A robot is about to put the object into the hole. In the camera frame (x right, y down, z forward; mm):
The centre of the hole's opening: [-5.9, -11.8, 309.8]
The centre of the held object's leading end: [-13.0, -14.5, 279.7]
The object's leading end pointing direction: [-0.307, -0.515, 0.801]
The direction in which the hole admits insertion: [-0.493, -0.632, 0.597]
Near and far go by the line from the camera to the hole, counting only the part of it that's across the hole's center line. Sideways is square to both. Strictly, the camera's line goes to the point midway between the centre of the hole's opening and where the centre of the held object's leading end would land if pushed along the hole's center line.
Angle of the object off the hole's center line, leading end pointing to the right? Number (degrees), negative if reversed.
4.2
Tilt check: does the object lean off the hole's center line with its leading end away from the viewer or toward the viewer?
away
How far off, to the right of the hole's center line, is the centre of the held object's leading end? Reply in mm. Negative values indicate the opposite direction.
-4
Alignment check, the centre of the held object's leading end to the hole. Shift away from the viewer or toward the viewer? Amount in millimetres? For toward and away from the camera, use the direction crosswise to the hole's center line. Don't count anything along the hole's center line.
away, 28 mm
